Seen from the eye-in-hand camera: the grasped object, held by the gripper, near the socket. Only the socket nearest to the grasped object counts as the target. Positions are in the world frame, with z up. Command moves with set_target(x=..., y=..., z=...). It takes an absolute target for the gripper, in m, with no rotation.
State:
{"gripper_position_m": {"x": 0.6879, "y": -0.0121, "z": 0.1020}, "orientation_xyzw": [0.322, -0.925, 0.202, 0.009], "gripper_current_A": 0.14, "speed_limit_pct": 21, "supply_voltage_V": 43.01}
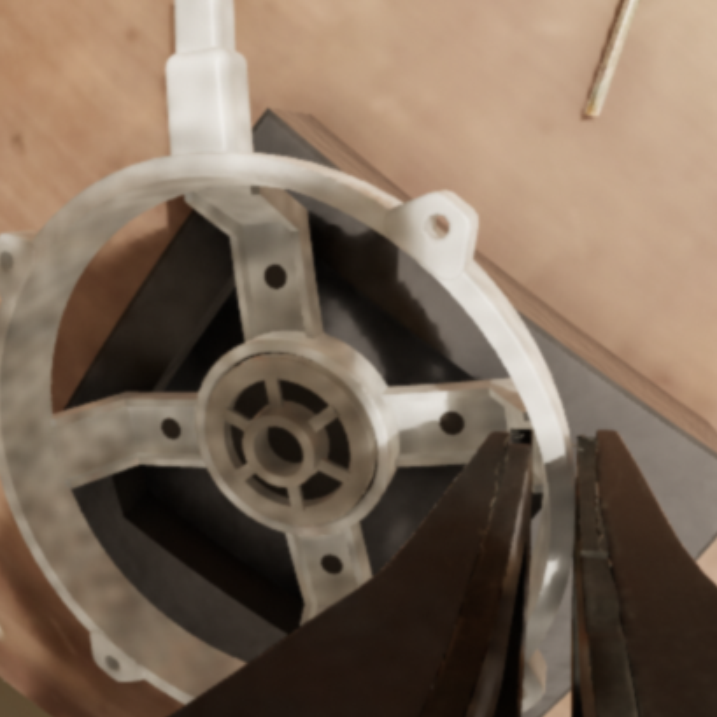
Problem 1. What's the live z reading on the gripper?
0.1020

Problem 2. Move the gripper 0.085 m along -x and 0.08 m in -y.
set_target(x=0.6029, y=-0.0921, z=0.1020)

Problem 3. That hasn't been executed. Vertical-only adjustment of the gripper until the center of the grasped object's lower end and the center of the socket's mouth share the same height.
set_target(x=0.6879, y=-0.0121, z=0.0944)
